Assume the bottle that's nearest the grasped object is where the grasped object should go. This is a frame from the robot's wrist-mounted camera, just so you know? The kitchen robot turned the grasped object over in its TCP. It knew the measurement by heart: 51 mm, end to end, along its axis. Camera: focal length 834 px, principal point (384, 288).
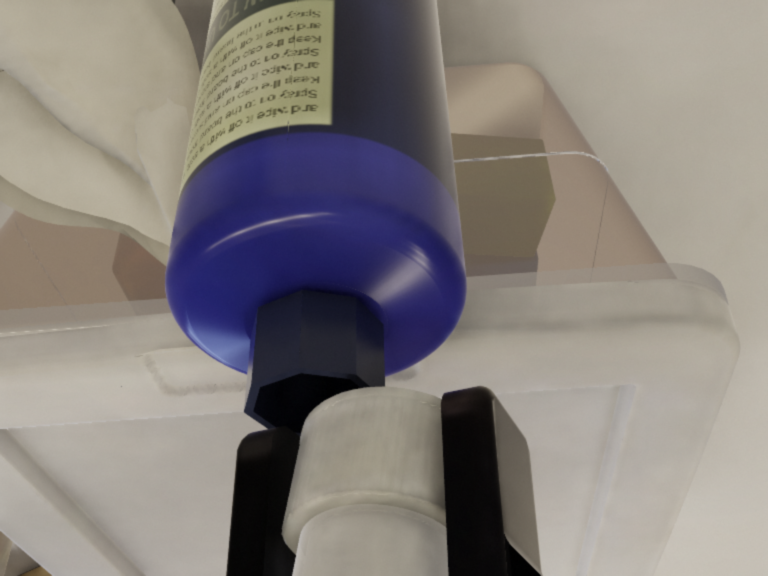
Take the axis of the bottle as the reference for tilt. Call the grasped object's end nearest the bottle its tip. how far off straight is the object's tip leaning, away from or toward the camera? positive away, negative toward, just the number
+9°
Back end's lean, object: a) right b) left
b
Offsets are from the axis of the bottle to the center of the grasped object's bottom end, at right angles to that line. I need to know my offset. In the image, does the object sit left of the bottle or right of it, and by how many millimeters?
Right of it, 12 mm
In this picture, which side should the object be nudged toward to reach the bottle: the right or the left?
It should be nudged toward the left.
